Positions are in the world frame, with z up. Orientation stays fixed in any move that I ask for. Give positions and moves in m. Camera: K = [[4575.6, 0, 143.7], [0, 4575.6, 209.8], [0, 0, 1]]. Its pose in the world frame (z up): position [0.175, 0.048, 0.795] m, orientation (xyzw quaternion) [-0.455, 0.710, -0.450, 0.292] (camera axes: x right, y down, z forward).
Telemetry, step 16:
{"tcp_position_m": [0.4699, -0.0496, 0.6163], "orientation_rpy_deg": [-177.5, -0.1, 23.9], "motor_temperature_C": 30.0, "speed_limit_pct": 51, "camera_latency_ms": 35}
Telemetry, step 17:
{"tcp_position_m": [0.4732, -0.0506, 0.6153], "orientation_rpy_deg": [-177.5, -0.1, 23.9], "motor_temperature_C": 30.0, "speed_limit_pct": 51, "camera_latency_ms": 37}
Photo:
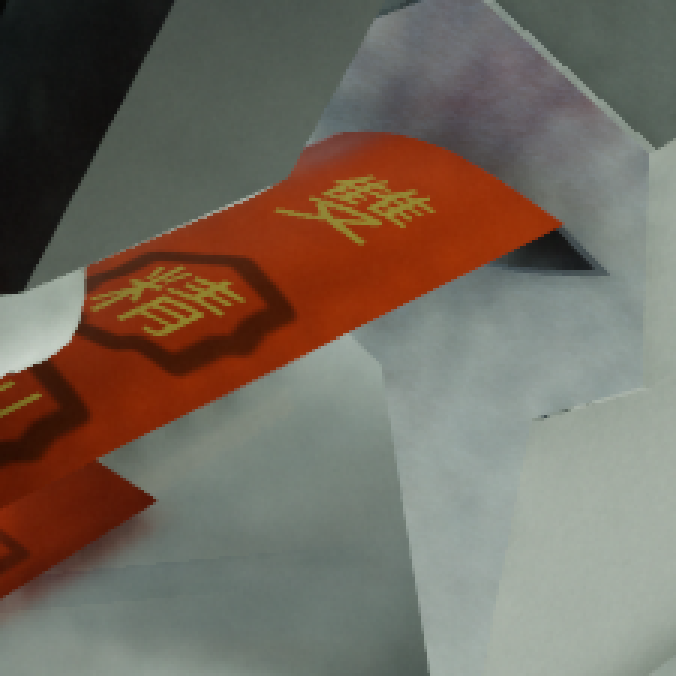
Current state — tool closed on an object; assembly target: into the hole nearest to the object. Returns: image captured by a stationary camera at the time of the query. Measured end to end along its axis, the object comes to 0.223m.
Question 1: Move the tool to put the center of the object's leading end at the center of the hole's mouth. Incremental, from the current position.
[0.0020, -0.0022, -0.0056]
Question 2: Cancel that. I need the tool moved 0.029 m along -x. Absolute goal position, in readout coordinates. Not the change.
[0.4442, -0.0506, 0.6153]
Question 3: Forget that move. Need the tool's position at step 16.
[0.4699, -0.0496, 0.6163]
